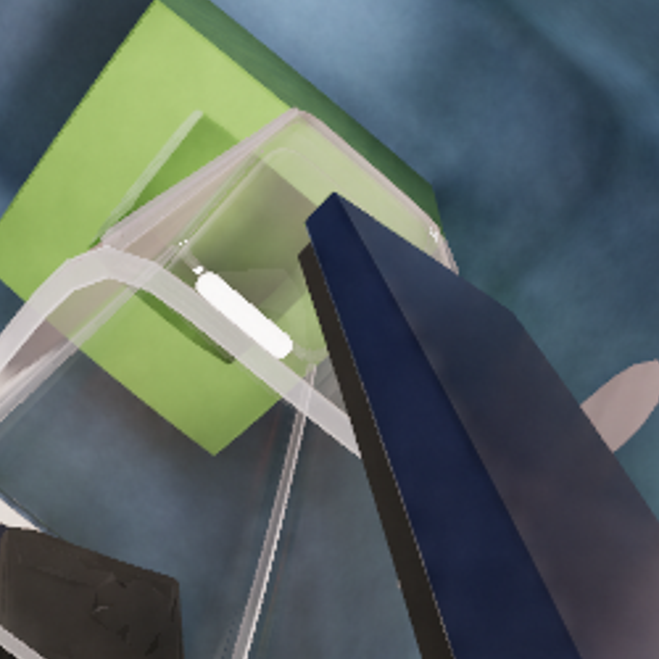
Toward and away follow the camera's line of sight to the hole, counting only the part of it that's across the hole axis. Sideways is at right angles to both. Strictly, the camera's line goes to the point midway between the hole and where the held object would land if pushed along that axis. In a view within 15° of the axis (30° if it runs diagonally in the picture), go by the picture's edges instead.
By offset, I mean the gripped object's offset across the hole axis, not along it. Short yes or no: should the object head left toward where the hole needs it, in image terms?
Yes
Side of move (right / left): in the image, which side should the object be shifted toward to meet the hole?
Left
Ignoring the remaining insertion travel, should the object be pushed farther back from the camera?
Yes.
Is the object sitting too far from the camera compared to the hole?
No
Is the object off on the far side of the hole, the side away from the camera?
No
